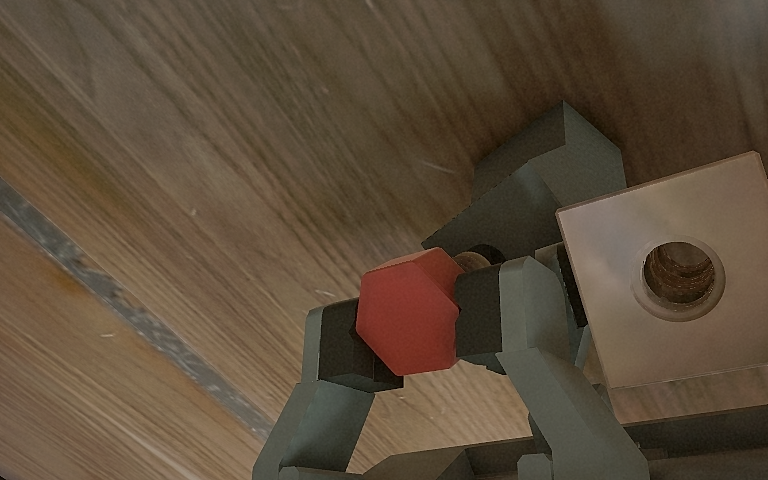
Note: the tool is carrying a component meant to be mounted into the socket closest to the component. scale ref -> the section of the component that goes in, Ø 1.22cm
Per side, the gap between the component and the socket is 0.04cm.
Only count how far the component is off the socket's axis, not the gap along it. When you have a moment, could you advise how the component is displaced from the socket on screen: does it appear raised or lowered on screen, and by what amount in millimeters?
Raised, 2.9 mm
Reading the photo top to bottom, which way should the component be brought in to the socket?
Toward the bottom
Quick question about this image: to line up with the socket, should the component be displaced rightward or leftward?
It should be displaced leftward.
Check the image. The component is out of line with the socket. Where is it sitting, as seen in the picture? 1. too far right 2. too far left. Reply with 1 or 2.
1
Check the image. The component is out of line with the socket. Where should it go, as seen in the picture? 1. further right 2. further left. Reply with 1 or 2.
2
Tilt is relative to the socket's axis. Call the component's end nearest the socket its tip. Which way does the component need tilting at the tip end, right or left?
Left
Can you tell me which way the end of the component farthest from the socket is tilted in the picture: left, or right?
Left
